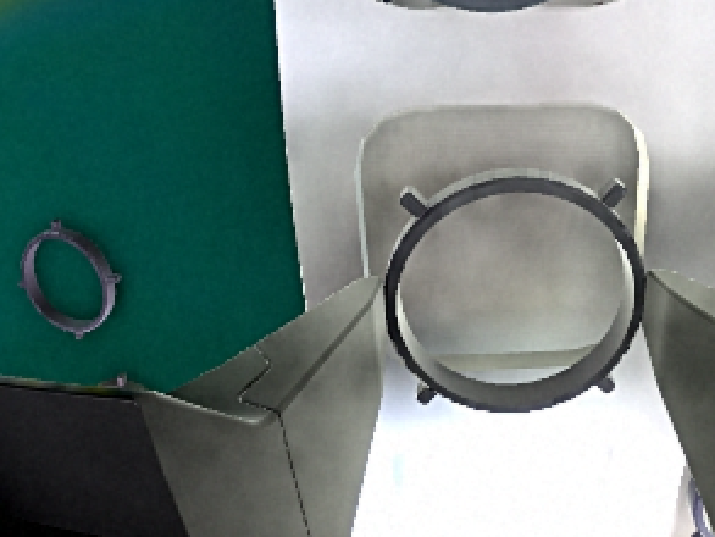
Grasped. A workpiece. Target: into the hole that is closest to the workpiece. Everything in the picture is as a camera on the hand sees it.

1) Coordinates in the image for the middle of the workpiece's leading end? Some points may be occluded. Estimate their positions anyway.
(513,289)
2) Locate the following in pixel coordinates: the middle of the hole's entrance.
(504,247)
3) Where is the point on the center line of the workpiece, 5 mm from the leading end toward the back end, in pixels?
(516,301)
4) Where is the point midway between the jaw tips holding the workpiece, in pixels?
(508,303)
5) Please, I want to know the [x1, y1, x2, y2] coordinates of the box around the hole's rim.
[349, 101, 653, 373]
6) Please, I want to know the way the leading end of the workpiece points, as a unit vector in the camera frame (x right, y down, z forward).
[-0.05, -0.31, 0.95]
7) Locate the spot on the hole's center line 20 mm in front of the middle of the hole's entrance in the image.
(514,297)
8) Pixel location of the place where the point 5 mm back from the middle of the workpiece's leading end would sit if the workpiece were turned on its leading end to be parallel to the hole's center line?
(515,301)
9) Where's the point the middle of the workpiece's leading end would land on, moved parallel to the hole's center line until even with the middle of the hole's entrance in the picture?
(512,285)
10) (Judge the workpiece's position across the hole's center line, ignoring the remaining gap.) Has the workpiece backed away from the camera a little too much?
Yes
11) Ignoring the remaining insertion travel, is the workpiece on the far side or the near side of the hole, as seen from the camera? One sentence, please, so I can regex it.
It is on the far side.
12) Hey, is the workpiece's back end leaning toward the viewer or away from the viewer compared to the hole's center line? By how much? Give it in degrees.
1 degree toward
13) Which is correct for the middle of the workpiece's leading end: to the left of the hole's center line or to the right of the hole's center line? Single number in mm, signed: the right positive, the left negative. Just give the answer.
0.1
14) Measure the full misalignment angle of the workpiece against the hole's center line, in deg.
1
